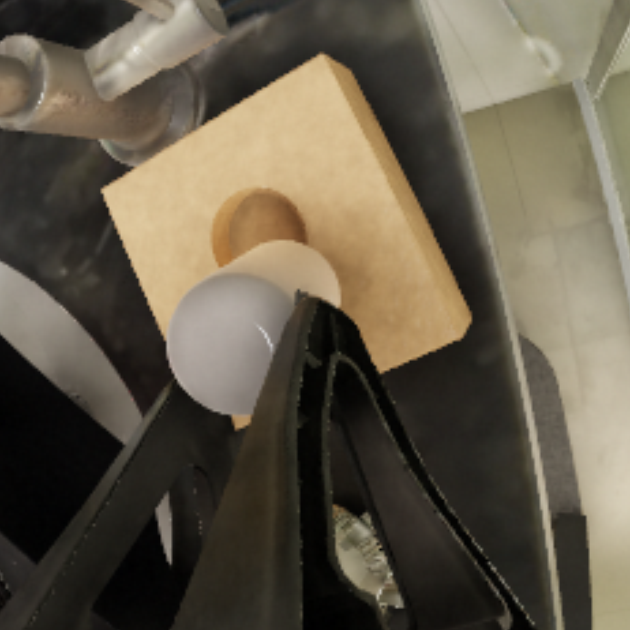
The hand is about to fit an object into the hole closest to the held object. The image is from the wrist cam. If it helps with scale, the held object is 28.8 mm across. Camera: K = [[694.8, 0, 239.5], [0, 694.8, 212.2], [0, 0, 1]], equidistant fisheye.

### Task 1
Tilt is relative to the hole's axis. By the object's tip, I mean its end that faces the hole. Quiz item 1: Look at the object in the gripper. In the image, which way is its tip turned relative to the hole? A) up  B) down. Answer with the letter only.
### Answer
A
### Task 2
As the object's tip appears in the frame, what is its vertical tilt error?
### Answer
Tip tilted up
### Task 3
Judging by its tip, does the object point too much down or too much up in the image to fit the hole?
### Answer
up
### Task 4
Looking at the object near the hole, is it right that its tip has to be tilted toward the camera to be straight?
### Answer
Yes
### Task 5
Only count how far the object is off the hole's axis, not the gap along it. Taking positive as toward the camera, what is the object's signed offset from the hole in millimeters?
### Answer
+11 mm
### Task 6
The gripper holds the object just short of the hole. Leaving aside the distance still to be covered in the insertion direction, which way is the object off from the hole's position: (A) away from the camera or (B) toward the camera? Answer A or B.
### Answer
B
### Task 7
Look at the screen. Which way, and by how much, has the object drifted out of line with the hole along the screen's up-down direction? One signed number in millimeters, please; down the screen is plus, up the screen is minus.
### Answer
+16 mm
